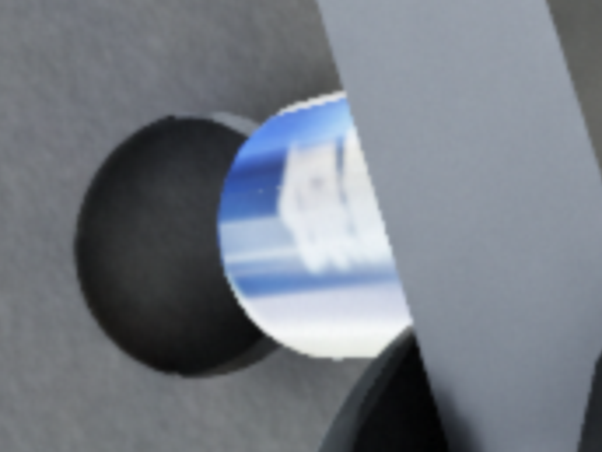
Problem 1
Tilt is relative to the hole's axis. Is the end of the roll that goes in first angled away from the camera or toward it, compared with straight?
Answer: toward
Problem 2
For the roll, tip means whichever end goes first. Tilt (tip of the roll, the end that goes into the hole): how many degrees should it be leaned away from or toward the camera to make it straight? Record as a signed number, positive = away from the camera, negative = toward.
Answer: 7°
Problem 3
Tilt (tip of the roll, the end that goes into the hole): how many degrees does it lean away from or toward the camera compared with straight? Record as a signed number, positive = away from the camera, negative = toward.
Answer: -7°
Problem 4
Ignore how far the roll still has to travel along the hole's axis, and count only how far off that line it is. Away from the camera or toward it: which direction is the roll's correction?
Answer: Toward the camera.
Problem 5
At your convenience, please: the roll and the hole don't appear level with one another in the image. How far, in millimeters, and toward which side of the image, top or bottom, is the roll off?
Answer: Toward the top, 1 mm
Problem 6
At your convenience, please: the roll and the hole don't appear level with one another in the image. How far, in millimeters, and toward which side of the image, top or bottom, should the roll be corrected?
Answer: Toward the bottom, 1 mm
